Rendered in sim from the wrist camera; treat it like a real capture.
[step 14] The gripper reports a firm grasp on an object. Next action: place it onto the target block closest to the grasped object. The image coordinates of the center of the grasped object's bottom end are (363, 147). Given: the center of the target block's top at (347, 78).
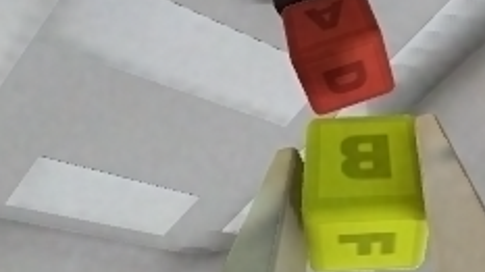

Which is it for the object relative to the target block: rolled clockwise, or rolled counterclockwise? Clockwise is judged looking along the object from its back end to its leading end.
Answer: Clockwise
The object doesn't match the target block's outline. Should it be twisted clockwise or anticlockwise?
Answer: anticlockwise
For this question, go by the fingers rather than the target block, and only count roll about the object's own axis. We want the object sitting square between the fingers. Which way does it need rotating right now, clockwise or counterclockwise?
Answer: It needs rotating counterclockwise, by 16.7°.
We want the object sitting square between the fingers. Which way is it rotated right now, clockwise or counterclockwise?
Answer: Right now it's rotated clockwise, by 16.7°.
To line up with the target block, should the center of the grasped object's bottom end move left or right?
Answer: Right
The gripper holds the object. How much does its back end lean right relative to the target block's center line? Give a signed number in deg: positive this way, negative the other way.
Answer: -10.7
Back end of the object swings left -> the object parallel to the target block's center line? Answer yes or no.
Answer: No
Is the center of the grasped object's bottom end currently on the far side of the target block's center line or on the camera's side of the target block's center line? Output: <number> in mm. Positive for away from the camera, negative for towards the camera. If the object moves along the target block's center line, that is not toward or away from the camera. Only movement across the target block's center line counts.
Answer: 0
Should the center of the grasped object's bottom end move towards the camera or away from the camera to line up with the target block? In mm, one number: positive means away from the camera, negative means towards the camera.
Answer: 0
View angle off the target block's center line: 43.6°
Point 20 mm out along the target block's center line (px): (359, 116)
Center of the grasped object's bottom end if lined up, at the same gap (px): (368, 145)
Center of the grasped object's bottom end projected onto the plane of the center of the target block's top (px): (342, 80)
